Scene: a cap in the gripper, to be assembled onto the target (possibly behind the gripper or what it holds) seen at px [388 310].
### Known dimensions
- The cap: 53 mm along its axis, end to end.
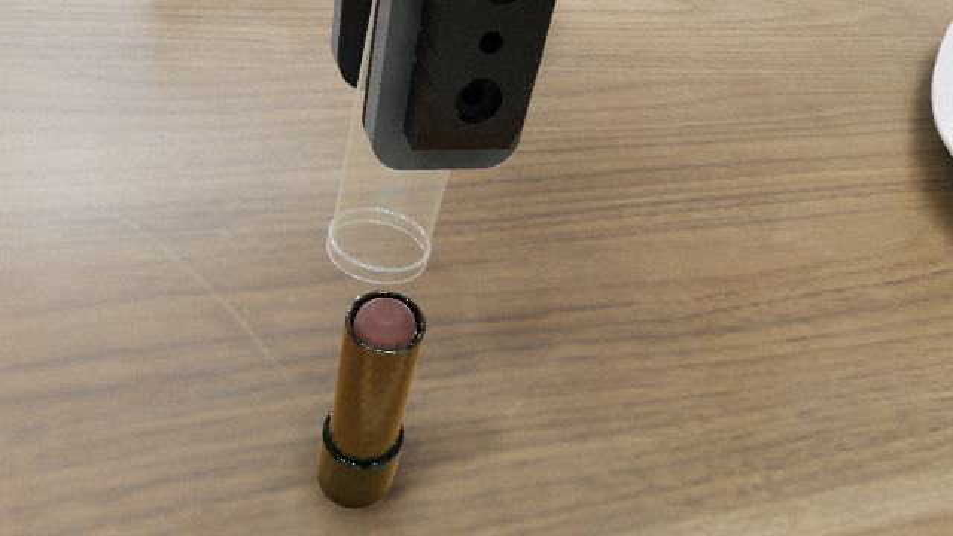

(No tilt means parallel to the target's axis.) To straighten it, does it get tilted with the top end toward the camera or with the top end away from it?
Top toward
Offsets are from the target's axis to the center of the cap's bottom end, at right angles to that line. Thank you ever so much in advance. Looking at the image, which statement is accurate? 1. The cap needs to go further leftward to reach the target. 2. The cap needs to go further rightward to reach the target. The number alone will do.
2
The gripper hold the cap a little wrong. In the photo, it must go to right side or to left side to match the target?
Right side
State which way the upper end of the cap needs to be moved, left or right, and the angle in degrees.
Left, 2 degrees
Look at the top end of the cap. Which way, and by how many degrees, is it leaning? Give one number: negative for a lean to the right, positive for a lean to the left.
-2°
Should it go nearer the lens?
Yes
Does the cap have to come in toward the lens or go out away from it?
in
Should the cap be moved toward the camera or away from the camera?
toward the camera
